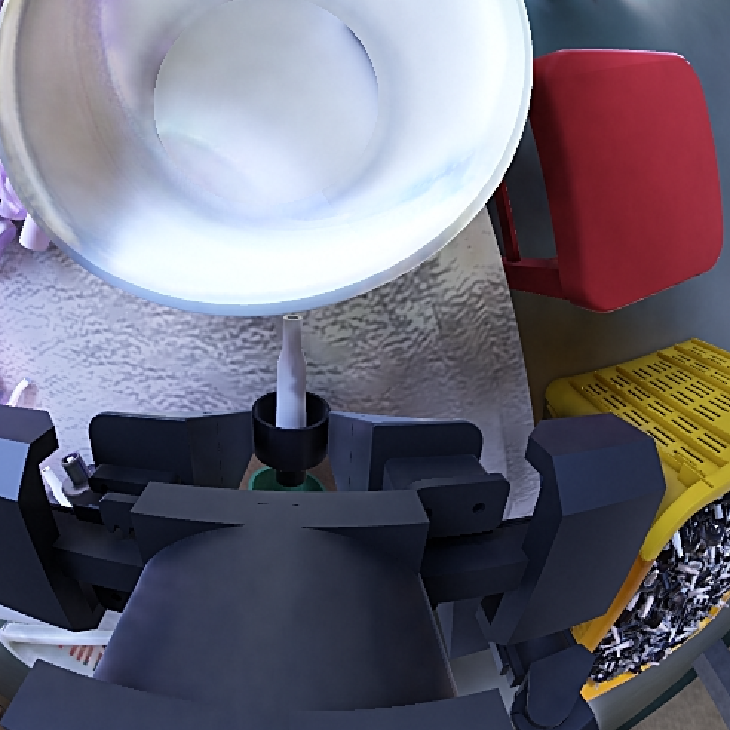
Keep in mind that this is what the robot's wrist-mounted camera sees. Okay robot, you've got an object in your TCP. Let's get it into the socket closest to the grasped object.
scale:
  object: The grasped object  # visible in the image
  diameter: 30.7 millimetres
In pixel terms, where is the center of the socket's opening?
[289, 490]

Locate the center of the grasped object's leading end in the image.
[290, 476]

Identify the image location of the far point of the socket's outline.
[295, 469]

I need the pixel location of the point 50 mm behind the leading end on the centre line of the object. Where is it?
[291, 374]

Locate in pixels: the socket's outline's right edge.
[324, 500]

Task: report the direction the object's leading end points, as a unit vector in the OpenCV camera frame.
[-0.04, 0.94, 0.33]

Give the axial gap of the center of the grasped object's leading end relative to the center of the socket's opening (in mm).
7 mm

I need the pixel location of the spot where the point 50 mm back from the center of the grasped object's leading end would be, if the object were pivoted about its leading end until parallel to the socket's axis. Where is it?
[319, 376]

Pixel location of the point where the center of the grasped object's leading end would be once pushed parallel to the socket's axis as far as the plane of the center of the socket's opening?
[287, 487]

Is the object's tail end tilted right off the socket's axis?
No

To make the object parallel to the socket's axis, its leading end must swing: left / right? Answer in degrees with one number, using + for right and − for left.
-11.6

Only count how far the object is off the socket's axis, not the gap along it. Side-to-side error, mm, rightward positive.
-1 mm

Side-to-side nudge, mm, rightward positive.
1 mm

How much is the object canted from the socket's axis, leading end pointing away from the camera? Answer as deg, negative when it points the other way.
3.3

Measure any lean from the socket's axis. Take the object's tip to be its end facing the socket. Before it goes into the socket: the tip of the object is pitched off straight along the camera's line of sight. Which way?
Away from the lens

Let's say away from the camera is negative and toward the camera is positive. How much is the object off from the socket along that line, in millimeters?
-2 mm
